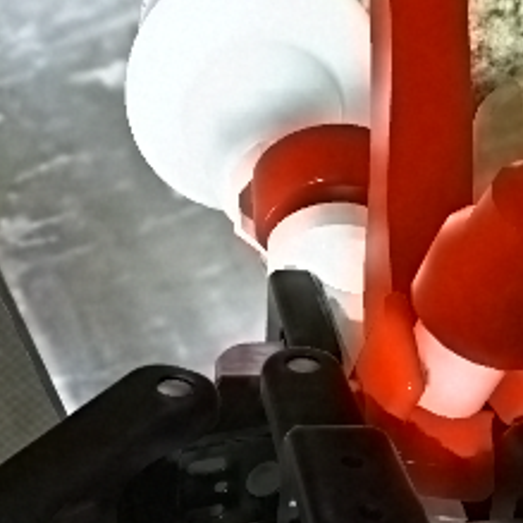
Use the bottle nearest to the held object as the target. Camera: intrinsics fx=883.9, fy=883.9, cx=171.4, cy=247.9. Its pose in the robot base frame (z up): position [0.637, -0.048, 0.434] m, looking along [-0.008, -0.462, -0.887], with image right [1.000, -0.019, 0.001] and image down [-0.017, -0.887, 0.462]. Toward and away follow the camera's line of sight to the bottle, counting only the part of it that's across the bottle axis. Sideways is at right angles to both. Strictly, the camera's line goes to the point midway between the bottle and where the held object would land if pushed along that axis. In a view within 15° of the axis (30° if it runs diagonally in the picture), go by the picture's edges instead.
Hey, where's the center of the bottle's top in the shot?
x=287, y=207

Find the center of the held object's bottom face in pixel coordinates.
x=327, y=177

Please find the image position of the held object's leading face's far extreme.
x=346, y=222

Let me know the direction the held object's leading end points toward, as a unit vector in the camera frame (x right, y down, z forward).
[0.02, -0.79, 0.61]

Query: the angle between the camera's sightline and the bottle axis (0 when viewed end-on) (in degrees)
25.9 deg

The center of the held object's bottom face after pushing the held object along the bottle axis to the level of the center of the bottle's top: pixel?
x=319, y=156

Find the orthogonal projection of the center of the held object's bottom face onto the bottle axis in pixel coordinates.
x=294, y=231

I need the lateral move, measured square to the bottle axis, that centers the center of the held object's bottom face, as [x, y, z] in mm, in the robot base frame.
[-6.7, -12.8, 0.0]

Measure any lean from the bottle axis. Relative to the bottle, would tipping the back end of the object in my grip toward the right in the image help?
Yes

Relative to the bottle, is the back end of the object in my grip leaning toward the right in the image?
No

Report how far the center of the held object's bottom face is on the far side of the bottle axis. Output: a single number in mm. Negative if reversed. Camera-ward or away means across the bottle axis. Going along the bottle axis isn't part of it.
-10

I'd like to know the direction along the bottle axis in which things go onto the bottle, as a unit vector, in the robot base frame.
[0.00, 0.00, -1.00]

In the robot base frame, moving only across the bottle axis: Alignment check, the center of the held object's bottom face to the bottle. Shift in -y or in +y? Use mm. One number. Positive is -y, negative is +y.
+13

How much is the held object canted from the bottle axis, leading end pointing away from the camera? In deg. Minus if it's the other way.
-23.3

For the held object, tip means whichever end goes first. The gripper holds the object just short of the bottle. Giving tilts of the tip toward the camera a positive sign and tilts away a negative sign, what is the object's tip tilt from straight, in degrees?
+23.3°
